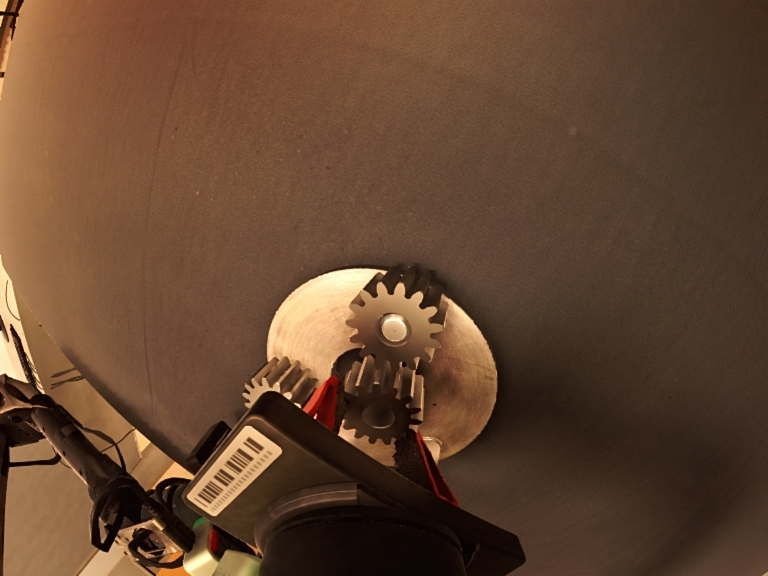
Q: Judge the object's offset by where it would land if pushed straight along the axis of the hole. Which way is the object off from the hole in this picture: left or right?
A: right

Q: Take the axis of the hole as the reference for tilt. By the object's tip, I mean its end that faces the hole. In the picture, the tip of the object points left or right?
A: left

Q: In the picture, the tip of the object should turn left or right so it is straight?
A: right

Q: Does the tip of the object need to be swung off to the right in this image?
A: Yes.

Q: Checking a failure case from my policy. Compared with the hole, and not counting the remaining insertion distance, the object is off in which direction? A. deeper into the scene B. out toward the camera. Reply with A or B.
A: B

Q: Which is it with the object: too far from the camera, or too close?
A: Too close to the camera, 9 mm.
